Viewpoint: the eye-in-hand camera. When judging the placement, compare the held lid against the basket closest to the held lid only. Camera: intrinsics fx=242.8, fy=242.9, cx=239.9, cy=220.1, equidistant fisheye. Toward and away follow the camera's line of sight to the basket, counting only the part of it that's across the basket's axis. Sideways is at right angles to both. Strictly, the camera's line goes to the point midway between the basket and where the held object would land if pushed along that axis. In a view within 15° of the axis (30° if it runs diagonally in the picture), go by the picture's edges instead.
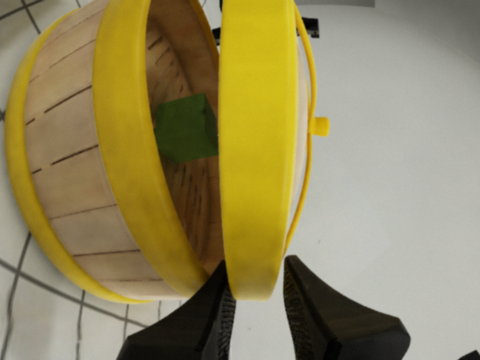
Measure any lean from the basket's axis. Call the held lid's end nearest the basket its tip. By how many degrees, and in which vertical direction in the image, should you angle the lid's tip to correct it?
10° down
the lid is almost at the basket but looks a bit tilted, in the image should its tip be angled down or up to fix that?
its tip should be angled down.
